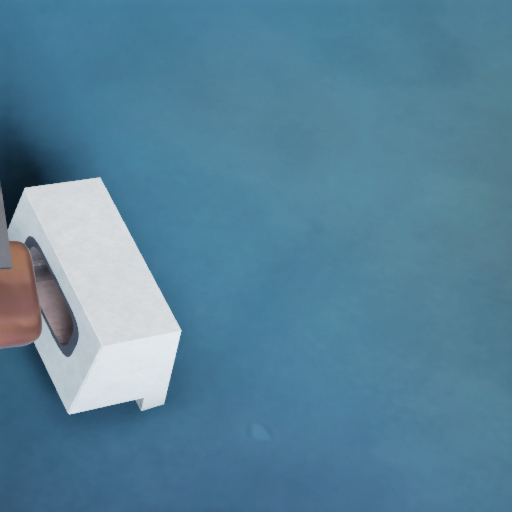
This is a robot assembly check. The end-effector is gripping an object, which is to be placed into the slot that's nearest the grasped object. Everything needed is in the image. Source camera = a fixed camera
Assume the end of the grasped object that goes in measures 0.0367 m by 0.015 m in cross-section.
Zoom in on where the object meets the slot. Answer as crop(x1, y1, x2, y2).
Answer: crop(0, 210, 200, 410)
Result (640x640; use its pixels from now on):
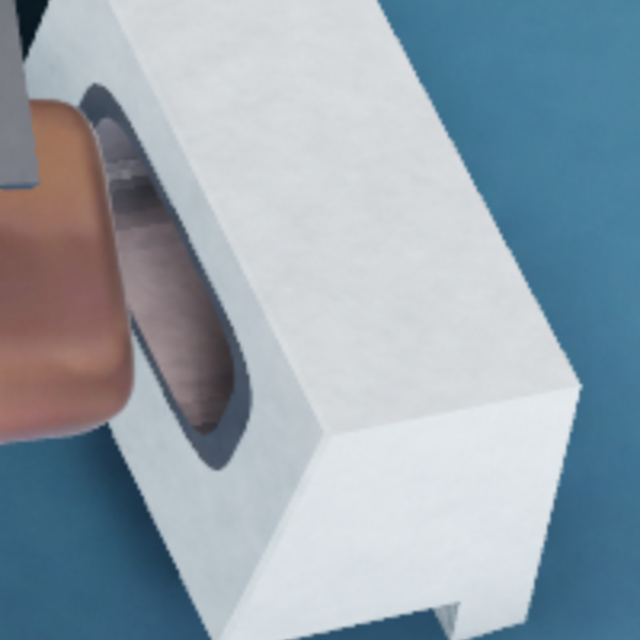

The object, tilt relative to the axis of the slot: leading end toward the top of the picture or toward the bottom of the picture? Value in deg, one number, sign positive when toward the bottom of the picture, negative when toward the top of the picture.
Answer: 7

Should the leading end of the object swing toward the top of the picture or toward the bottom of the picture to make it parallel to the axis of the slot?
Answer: Up

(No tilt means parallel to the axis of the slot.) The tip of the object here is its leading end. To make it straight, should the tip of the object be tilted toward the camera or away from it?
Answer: The tip should be tilted 6° toward the camera.

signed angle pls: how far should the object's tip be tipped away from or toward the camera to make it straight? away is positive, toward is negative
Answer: -6°

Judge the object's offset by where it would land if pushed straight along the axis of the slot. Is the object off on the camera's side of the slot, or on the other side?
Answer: the camera's side

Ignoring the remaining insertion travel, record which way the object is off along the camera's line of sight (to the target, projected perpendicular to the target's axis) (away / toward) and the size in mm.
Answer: Toward, 11.0 mm

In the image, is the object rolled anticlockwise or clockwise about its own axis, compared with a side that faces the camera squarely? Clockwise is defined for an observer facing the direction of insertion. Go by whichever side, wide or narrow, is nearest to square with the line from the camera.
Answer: Anticlockwise

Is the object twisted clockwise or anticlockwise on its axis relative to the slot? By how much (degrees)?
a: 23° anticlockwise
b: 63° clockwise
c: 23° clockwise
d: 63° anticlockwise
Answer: c

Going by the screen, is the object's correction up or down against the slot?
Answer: The correction is down on the screen.

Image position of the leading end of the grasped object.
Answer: [100, 266]

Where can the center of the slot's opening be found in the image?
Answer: [155, 275]

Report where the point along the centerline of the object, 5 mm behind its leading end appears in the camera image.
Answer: [60, 267]

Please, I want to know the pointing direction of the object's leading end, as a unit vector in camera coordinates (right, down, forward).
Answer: [0.78, -0.01, 0.63]

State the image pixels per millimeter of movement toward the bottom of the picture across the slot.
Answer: 9.1

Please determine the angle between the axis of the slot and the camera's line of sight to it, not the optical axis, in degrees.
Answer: 64°

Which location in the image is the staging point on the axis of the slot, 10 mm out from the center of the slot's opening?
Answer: [73, 289]

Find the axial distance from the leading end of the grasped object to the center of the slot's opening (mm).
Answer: 11.5 mm
